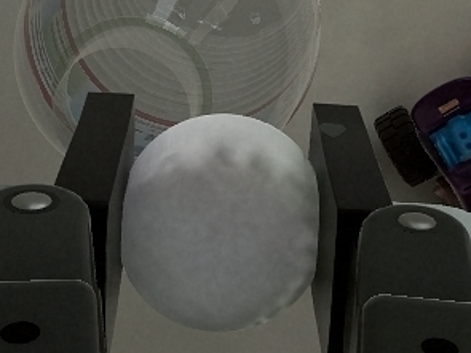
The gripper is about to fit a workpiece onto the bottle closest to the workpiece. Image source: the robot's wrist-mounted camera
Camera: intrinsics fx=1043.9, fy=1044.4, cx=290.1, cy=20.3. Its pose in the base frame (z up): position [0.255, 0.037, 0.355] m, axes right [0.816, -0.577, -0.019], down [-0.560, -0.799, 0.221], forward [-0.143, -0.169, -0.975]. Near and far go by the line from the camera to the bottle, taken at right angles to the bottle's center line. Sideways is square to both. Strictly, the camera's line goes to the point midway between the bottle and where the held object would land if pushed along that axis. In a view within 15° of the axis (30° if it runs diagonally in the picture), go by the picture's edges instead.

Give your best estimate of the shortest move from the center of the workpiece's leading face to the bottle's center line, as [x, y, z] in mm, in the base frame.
[-10.8, 16.0, 0.0]
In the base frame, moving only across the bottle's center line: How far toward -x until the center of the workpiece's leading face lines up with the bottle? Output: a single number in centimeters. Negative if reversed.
+1.1
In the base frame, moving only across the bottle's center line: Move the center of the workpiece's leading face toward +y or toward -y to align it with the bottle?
+y
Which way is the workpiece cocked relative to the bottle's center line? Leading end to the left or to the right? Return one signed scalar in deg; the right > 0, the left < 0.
-4
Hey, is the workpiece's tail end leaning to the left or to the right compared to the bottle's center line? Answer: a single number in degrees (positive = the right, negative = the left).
+4
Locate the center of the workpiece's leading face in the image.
(222, 207)
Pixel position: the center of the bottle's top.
(121, 114)
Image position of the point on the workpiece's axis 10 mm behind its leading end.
(222, 237)
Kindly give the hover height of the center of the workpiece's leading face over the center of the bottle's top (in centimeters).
2.2
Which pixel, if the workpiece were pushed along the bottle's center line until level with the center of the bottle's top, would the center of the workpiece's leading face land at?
(233, 155)
